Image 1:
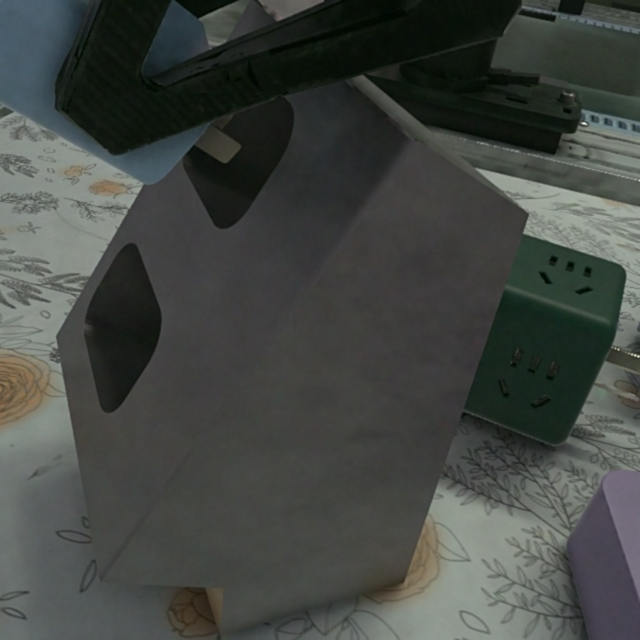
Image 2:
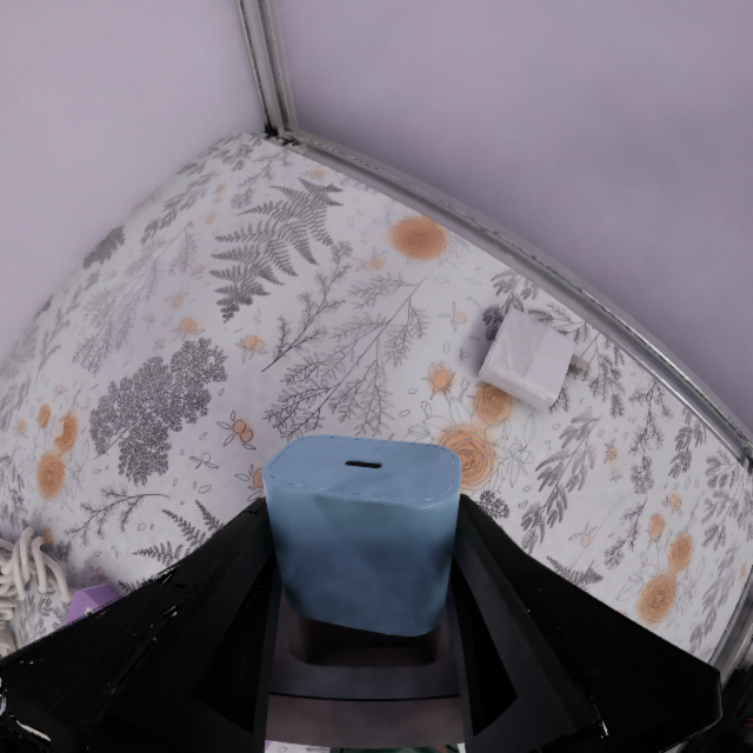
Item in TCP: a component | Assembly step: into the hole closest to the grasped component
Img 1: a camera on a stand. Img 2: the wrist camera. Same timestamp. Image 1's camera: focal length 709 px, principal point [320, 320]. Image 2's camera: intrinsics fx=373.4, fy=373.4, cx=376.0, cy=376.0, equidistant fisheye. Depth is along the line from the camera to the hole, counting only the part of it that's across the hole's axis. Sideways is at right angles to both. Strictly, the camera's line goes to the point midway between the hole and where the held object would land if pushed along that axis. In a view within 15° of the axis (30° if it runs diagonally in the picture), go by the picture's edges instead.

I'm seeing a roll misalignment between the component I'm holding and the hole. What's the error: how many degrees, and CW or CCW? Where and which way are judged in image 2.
13° CW

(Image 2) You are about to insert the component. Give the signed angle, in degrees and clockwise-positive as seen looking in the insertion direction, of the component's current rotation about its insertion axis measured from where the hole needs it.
+13°

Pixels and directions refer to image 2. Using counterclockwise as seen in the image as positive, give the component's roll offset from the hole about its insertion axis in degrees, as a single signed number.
-13

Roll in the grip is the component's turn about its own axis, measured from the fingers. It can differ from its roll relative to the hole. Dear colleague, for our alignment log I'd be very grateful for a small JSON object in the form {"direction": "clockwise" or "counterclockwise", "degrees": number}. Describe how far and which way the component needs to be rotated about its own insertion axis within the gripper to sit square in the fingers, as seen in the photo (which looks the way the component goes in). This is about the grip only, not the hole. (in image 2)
{"direction": "counterclockwise", "degrees": 13}

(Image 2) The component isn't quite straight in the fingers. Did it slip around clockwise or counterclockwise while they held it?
It slipped around clockwise, 13 degrees.

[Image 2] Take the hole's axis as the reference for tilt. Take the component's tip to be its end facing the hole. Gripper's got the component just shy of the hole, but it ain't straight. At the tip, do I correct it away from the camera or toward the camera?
Toward

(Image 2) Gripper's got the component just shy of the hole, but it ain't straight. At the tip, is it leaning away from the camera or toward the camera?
Away

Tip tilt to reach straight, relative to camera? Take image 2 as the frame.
6° toward the camera.
